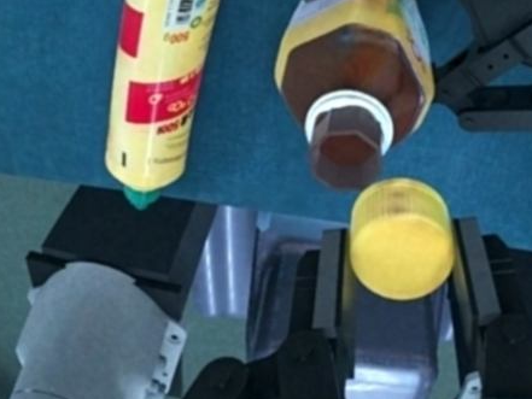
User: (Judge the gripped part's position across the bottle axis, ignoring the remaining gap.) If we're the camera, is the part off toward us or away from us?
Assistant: away from us
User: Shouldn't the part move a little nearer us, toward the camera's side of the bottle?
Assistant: Yes
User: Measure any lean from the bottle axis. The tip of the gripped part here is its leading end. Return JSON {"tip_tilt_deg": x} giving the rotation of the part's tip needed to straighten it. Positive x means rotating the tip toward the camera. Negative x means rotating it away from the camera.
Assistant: {"tip_tilt_deg": 6}
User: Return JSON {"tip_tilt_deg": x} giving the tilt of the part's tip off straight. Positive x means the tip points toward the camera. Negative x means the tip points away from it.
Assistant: {"tip_tilt_deg": -6}
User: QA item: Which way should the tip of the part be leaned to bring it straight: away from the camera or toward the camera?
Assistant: The tip should be leaned 6° toward the camera.
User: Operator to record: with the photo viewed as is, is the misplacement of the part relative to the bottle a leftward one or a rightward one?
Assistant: Rightward
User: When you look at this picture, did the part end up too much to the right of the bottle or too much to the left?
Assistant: right
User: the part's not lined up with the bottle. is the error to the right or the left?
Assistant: to the right
